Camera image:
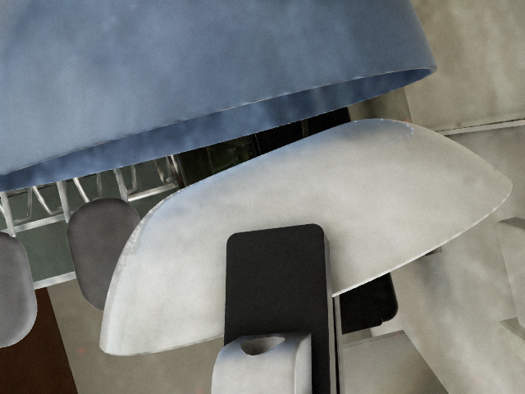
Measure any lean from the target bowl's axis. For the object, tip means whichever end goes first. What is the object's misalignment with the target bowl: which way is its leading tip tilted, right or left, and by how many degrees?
Left, 7.2 degrees
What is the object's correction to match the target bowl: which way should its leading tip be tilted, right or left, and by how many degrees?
Right, 7.2 degrees
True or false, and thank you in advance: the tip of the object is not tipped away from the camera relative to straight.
False
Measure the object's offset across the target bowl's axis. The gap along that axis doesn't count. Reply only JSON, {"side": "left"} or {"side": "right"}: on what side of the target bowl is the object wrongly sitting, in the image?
{"side": "right"}
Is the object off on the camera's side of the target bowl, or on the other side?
the camera's side
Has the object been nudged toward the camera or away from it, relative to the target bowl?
Toward it
